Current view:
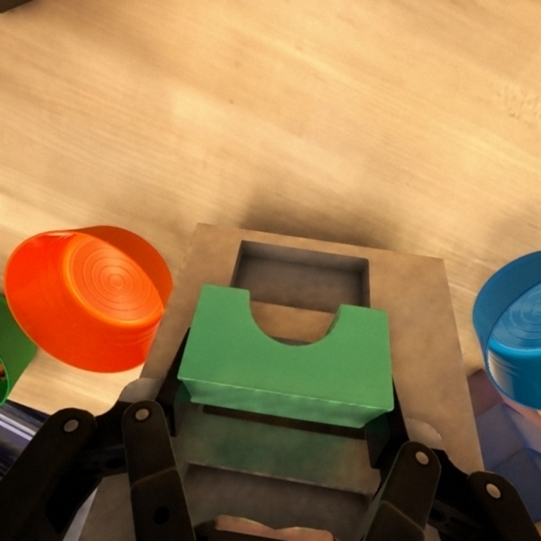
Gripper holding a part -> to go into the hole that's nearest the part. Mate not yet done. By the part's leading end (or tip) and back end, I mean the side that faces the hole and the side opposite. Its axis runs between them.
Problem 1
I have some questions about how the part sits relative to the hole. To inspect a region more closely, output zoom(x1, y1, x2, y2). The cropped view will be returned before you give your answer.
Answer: zoom(180, 210, 510, 540)
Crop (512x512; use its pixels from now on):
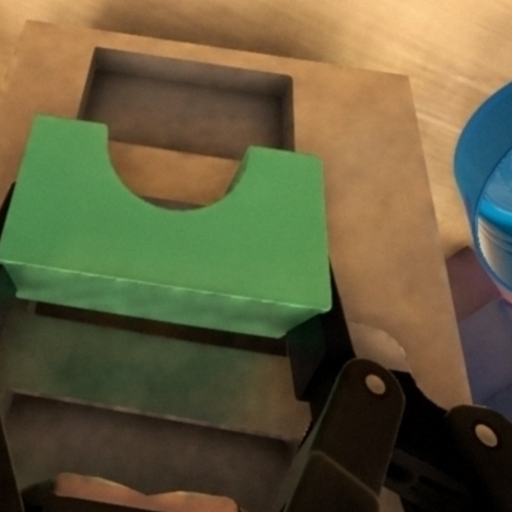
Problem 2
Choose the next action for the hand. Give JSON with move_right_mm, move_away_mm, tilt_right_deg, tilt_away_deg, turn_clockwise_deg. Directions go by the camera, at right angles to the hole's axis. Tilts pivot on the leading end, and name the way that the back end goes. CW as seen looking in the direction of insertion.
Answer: {"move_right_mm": 5.1, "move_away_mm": -1.8, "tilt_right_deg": 0, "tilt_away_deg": 2, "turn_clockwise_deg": 1}
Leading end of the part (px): [156, 250]
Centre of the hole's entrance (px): [170, 263]
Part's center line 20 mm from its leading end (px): [162, 228]
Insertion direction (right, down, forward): [-0.06, 0.58, 0.82]
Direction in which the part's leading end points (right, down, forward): [-0.06, 0.55, 0.83]
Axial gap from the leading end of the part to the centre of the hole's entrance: 1.8 mm
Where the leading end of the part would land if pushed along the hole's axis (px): [155, 252]
